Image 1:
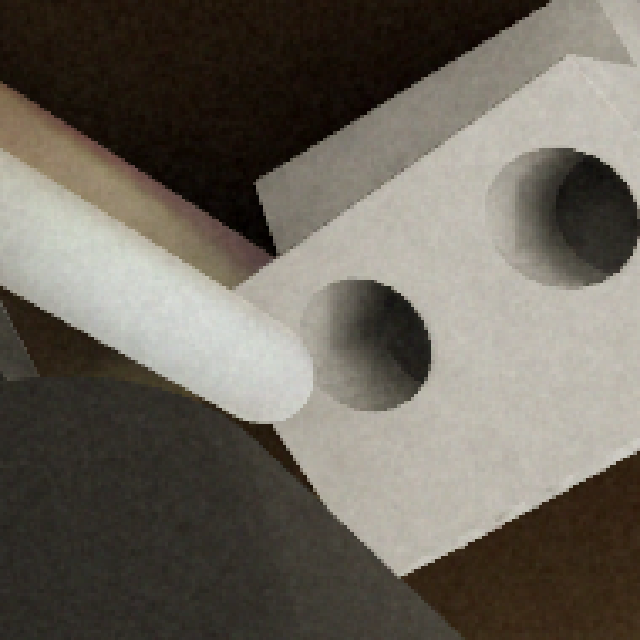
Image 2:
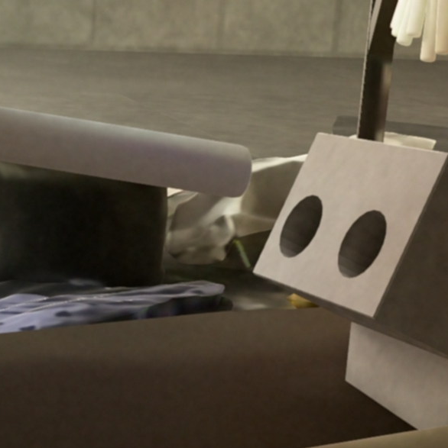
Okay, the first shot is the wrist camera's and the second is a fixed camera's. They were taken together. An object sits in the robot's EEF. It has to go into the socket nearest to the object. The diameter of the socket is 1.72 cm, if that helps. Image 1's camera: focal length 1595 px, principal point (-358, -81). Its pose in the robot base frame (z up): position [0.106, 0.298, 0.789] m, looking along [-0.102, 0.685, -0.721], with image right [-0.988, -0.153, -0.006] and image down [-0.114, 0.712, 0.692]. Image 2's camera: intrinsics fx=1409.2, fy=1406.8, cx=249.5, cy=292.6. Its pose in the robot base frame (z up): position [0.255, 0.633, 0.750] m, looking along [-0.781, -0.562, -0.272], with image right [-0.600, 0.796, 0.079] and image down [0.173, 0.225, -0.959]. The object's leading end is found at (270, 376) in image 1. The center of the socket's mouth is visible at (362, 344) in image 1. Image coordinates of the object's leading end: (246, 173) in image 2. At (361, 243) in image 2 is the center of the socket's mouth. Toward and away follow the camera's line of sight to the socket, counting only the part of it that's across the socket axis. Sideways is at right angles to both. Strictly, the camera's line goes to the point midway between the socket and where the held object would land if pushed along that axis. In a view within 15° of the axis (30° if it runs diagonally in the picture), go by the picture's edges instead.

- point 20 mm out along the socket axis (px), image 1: (301, 356)
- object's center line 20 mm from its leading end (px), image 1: (188, 328)
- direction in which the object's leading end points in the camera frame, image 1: [0.68, 0.43, 0.59]
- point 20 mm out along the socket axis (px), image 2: (294, 208)
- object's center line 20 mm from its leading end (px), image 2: (158, 159)
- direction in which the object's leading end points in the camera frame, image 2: [0.94, 0.13, 0.30]
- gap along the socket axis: 34.0 mm
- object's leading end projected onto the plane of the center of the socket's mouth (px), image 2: (363, 235)
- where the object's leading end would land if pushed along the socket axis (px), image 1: (379, 354)

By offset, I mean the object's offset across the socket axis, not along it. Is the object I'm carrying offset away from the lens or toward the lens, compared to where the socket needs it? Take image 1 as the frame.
It's offset toward the lens.

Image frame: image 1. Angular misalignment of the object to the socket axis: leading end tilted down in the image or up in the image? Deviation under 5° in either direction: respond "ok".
down

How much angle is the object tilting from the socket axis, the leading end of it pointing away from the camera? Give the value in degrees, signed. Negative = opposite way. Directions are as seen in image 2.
-7.9

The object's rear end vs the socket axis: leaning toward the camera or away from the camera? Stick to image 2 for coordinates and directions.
away
